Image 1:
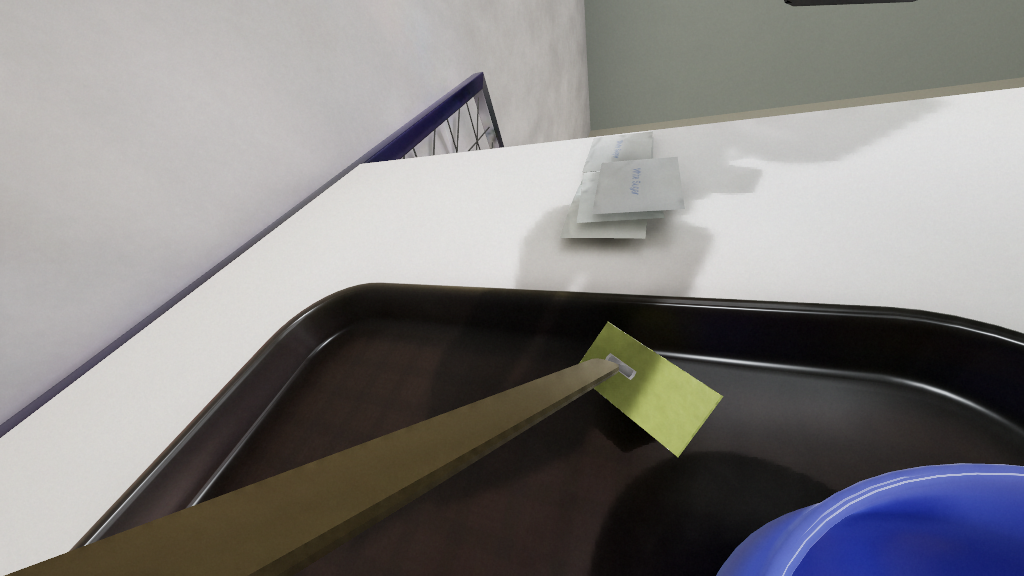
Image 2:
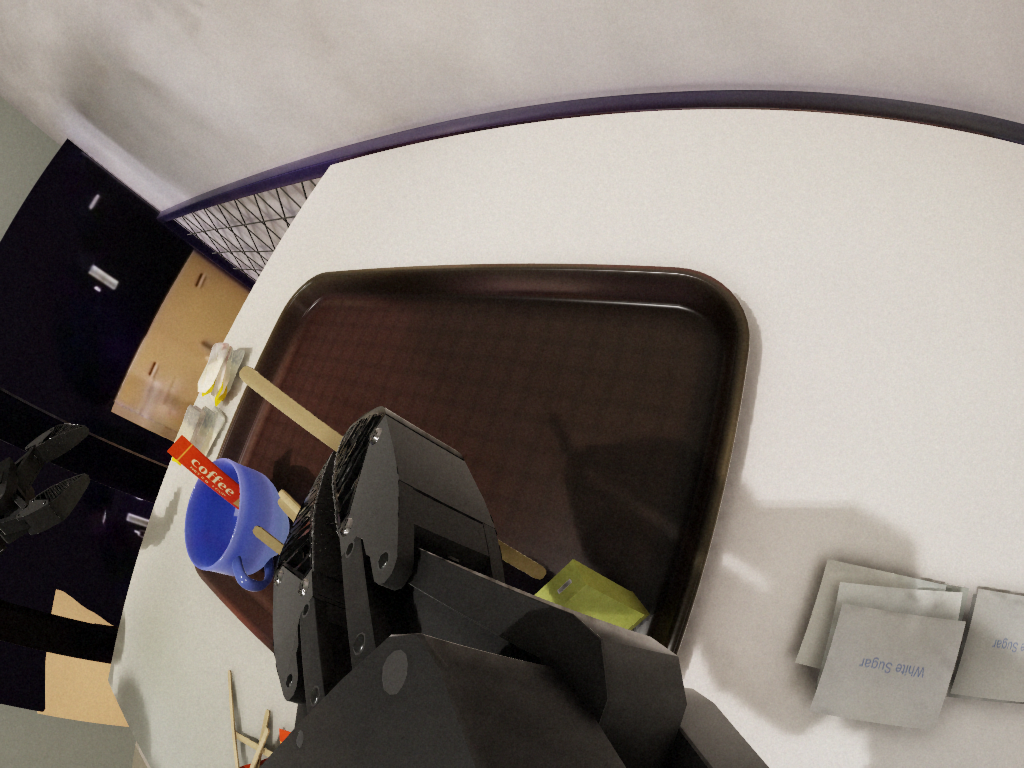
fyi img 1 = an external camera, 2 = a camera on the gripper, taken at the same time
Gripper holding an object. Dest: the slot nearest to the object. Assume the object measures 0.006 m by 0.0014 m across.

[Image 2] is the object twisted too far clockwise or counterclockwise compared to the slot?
counterclockwise

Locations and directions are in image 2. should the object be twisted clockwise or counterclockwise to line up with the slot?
clockwise

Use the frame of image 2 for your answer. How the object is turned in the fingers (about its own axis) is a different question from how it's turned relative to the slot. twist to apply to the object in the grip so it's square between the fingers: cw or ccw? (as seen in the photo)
cw

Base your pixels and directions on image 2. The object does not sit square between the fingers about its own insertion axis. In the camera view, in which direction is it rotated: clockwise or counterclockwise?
Counterclockwise

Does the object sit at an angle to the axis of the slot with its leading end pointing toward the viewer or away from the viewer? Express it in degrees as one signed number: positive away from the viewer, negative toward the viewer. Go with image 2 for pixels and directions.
-10

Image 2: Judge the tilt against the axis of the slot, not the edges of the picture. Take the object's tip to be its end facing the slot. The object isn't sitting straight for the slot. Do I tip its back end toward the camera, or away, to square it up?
Toward

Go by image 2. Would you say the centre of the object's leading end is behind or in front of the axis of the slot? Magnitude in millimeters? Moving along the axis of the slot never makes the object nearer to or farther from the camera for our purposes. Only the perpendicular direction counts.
0 mm

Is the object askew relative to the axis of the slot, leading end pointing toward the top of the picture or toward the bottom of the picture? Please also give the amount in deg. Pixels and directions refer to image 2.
down, 1 deg

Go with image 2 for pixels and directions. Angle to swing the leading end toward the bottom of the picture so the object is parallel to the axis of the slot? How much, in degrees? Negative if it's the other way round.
-1
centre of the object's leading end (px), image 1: [608, 363]
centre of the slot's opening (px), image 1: [620, 366]
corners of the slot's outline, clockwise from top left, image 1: [611, 354], [634, 371], [629, 378], [606, 361]
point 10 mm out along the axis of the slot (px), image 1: [611, 364]
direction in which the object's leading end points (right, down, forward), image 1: [0.55, 0.08, 0.83]
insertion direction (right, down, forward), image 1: [0.50, 0.25, 0.83]
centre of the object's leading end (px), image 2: [544, 575]
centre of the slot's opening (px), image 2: [564, 586]
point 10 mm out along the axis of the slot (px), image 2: [548, 577]
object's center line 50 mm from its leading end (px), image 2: [441, 512]
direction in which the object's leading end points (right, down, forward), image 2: [0.78, 0.59, 0.21]
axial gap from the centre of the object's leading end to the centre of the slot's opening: 12 mm
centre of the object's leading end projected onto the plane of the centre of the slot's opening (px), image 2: [564, 586]
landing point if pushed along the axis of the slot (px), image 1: [619, 366]

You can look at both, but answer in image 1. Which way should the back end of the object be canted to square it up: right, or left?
It should be canted right.

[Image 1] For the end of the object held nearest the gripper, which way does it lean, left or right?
left
